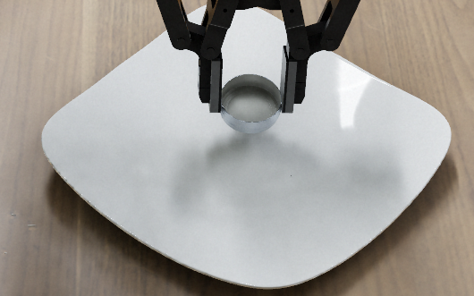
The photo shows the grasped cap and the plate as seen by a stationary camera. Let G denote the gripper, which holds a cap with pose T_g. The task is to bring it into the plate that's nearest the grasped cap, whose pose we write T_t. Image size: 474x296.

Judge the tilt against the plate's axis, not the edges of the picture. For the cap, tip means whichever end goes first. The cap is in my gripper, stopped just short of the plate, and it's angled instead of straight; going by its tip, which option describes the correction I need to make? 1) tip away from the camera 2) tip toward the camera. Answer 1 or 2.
2
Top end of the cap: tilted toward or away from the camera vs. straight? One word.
toward
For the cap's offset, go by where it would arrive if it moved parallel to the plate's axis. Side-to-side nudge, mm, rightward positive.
1 mm
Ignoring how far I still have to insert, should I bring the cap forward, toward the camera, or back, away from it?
I should bring it forward.
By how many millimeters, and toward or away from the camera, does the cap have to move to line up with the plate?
21 mm toward the camera.
